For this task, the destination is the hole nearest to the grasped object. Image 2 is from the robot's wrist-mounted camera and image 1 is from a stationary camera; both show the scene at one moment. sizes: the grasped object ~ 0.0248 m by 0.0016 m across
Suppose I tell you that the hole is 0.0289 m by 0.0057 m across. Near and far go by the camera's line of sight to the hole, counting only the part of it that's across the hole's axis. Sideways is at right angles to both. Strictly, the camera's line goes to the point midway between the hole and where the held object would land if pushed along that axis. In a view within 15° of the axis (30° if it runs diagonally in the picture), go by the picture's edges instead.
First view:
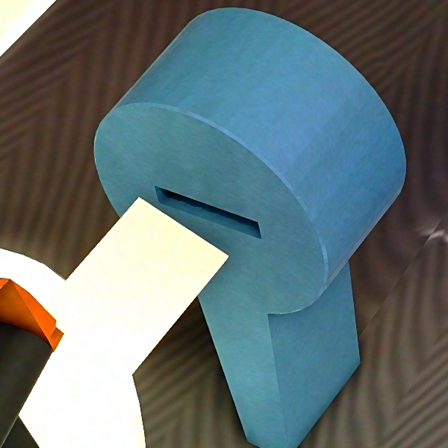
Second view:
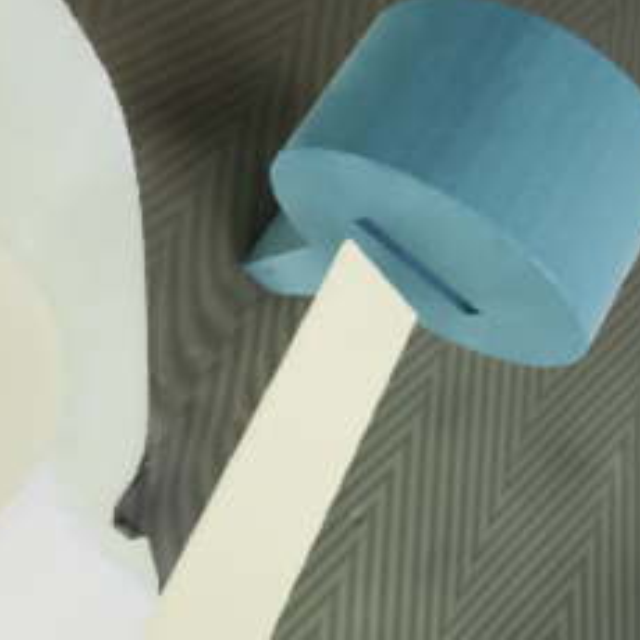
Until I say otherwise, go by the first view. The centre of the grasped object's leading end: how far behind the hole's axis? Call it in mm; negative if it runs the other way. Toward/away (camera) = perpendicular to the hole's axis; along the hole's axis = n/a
3.7
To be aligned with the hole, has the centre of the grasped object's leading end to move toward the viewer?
yes
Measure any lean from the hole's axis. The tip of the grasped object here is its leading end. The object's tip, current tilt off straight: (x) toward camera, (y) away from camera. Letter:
y
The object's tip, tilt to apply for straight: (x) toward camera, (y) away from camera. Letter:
x
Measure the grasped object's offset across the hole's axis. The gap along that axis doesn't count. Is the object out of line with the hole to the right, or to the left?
left
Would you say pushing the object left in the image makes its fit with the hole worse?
Yes
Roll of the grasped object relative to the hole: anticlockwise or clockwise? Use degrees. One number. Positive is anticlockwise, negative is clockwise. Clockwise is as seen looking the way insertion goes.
-24.3
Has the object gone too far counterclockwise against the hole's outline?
No
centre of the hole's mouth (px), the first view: (207, 212)
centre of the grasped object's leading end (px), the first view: (183, 227)
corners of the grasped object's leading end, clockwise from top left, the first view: (139, 196), (229, 254), (227, 259), (137, 200)
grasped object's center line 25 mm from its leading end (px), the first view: (125, 295)
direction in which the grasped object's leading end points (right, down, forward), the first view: [0.49, -0.59, 0.65]
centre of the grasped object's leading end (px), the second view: (383, 278)
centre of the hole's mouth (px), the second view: (418, 267)
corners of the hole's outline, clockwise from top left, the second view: (352, 220), (366, 217), (482, 314), (465, 314)
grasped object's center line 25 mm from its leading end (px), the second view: (322, 403)
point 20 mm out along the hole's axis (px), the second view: (360, 360)
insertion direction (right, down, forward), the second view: [0.53, -0.79, 0.30]
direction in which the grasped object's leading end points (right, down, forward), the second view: [0.44, -0.82, 0.37]
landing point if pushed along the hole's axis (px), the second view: (398, 255)
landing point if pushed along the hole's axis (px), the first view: (195, 212)
